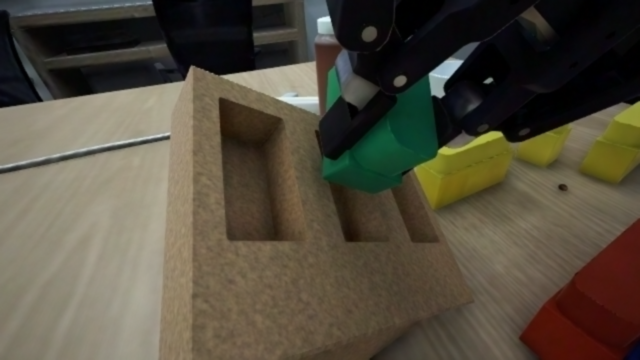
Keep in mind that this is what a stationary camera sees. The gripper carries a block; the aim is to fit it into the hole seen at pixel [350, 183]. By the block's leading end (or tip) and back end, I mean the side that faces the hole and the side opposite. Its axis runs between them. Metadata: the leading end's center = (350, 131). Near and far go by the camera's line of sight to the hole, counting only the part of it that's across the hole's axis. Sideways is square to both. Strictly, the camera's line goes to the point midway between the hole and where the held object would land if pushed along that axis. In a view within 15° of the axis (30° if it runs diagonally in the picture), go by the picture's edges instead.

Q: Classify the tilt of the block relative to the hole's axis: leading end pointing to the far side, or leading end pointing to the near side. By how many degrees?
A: far side, 14 degrees
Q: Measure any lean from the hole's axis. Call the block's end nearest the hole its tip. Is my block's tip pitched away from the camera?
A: Yes.
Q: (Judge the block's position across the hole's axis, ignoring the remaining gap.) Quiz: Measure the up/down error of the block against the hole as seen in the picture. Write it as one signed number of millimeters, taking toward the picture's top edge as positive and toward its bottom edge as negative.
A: +21.2 mm
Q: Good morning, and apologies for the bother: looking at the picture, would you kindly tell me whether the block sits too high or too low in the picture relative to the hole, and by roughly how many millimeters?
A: Too high, by 21.2 mm
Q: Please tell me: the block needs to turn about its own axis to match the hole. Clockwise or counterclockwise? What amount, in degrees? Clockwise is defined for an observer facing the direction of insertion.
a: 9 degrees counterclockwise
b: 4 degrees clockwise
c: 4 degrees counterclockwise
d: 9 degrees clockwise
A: a
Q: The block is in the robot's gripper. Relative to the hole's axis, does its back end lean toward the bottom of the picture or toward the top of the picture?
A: down
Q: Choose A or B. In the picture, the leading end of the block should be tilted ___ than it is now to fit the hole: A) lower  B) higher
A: A
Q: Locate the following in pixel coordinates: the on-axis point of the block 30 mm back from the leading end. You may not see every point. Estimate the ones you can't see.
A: (394, 100)
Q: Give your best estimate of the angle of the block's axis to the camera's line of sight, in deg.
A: 49 degrees
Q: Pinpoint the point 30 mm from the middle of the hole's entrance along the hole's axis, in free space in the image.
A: (395, 151)
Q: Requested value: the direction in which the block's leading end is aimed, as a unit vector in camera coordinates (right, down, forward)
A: [-0.53, 0.30, 0.79]
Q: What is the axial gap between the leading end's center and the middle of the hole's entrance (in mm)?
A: 14.2 mm
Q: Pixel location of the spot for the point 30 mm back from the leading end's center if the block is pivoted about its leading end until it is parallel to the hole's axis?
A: (395, 90)
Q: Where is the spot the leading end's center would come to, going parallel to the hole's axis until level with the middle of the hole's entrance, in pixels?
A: (333, 147)
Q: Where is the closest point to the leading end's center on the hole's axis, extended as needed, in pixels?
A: (370, 169)
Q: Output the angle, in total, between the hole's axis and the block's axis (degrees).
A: 16 degrees
